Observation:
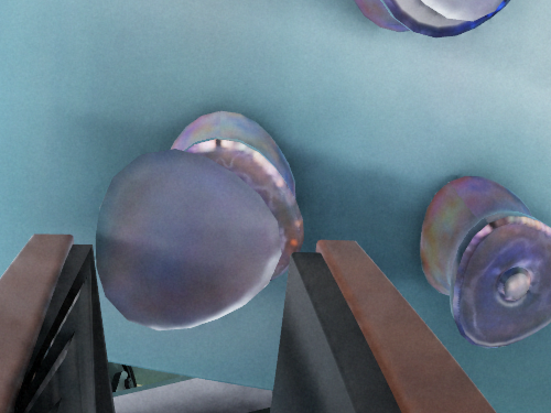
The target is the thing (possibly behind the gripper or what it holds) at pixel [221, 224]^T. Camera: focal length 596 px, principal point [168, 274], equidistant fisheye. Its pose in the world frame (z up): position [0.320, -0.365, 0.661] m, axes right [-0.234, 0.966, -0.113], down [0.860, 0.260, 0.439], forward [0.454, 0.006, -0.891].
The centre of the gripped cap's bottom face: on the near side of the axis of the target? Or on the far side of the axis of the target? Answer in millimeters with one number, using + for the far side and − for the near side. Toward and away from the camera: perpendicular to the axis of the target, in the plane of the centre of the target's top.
-4.9
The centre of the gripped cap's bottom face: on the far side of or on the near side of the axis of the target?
Near side
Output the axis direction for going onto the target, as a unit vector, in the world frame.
[0.00, 0.00, -1.00]
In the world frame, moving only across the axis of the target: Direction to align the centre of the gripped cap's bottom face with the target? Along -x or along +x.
+x
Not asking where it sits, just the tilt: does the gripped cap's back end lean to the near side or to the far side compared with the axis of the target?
Near side
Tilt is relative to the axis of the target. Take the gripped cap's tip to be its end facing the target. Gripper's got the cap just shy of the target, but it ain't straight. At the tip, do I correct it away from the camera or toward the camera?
Toward
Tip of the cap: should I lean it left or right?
Right.
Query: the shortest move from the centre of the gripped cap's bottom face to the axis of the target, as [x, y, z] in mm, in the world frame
[4.4, 4.9, 0.0]
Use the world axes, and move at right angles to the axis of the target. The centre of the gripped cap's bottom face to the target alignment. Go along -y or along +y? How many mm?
+y, 4.9 mm
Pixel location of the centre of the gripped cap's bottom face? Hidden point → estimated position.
[183, 242]
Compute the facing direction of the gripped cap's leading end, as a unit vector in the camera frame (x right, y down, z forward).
[0.00, -0.33, 0.94]
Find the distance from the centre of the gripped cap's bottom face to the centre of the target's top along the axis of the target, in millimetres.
19.6 mm
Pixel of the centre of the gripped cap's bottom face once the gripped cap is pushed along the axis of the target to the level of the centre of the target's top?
[195, 187]
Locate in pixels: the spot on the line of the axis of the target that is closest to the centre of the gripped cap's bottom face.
[216, 288]
